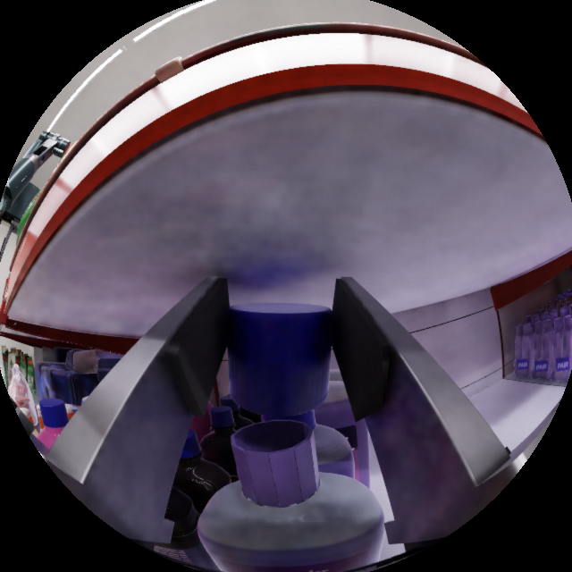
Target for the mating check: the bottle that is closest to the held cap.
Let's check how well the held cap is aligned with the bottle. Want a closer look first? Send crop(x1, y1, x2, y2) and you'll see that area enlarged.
crop(190, 230, 440, 480)
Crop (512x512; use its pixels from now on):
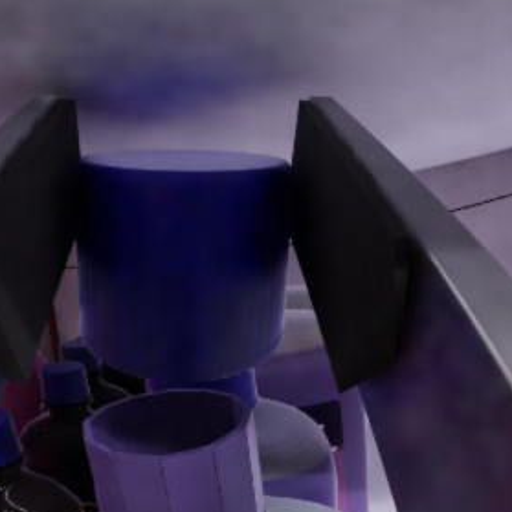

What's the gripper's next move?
Tilt the held cap's back end 7° to the left and 16° away from the viewer, pivoting on its bottom. Move the held cap 5.8 mm to the left and 2.1 mm toward the viewer. Then slide it straight on.
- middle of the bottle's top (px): (165, 418)
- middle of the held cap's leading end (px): (181, 325)
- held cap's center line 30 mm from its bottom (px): (183, 174)
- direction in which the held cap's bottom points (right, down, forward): [-0.02, 1.00, 0.00]
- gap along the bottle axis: 19.0 mm
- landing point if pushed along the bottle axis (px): (194, 410)
